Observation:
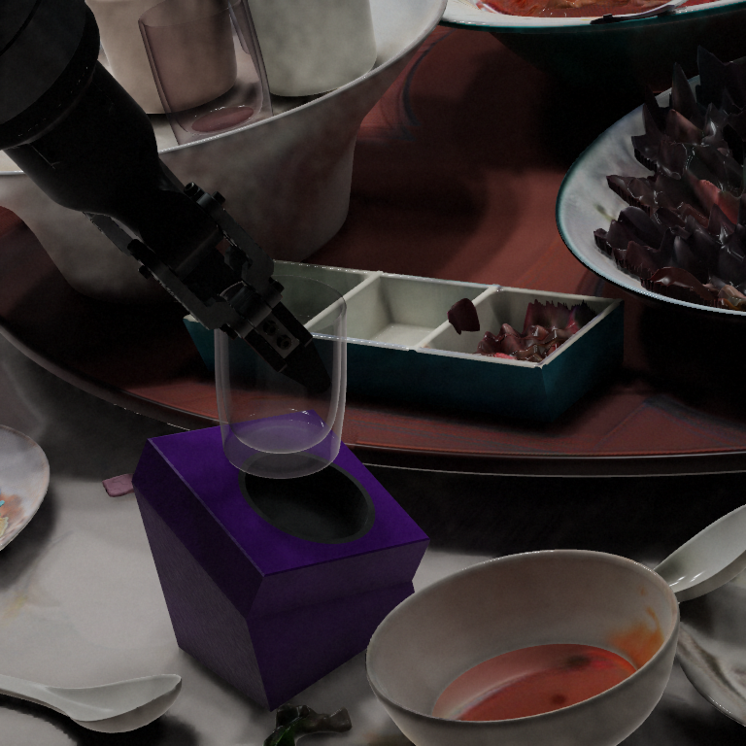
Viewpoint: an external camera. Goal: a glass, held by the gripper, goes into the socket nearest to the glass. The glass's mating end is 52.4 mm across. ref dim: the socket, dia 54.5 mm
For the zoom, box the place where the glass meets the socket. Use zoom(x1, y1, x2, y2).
zoom(120, 320, 470, 670)
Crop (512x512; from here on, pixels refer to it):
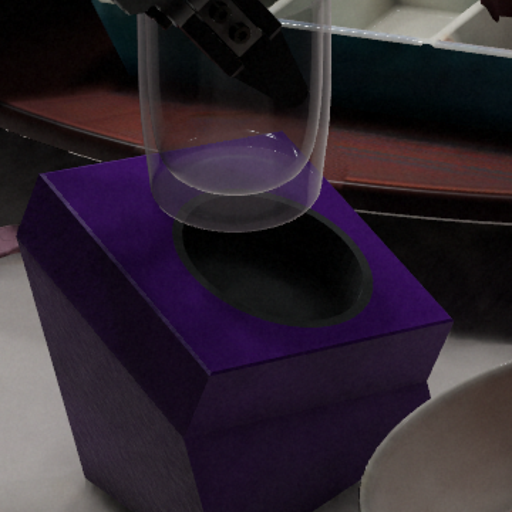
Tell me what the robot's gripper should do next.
Swing the glass's back end 19° right, pivoting on its leading end. Shift the glass 17.3 mm right and 13.3 mm towards the camera. Then push it straight in.
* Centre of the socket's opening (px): (273, 256)
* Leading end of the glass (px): (235, 188)
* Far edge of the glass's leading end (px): (254, 145)
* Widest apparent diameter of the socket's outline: 191 px
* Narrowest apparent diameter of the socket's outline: 110 px
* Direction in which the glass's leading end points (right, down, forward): [-0.01, 0.86, 0.50]
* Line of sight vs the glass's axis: 58°
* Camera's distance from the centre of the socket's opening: 117.2 cm
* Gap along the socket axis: 7.9 mm
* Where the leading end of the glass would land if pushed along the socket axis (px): (227, 209)
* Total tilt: 19°
